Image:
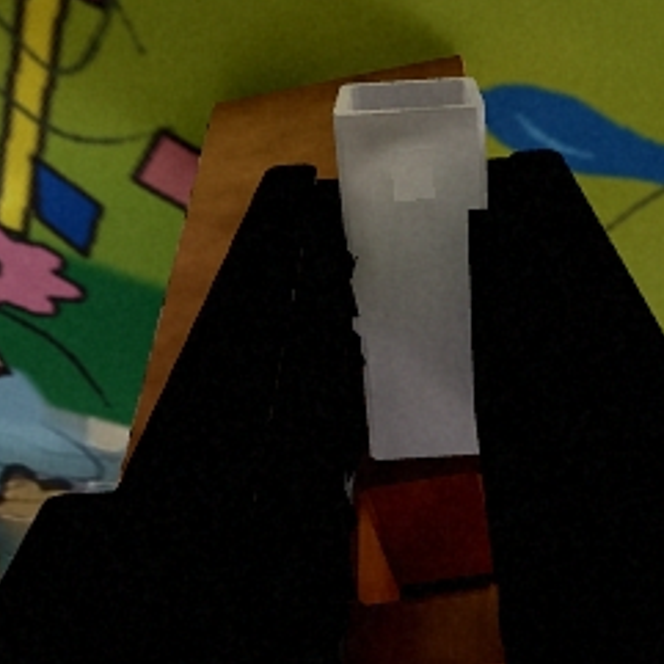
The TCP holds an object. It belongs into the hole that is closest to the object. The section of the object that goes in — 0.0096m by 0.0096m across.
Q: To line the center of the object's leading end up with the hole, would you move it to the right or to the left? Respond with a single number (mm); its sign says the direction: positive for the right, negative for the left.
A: -3.0
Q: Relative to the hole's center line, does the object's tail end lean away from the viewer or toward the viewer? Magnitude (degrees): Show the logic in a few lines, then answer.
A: If it were straight, the object would be seen about 40° from end-on
It's seen about 57° from end-on
Its tail end leans 57 - 40 = 17° away from the viewer, so its leading end points toward the viewer
So: 17 deg away
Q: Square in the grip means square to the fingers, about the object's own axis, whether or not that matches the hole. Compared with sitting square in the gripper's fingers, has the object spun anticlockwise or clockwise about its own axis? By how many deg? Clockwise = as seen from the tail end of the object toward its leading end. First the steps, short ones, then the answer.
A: Across its leading end, its midline runs from (372, 427) to (484, 420)
Square in the fingers, that would run from (372, 427) to (484, 420)
So it's rolled about 0°
So: 0 deg
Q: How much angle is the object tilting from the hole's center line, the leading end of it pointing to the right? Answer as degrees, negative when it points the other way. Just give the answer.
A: -12
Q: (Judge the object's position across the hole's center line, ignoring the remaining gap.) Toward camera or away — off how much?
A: 5.2 mm away from the camera.
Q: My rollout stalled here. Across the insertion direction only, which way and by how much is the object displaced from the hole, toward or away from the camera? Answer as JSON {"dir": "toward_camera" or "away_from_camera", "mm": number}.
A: {"dir": "away_from_camera", "mm": 5.2}
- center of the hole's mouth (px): (423, 535)
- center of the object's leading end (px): (428, 423)
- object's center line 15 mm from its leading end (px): (417, 245)
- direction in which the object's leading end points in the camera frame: [0.06, 0.93, 0.37]
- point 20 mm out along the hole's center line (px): (363, 363)
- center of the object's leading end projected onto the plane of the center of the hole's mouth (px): (442, 470)
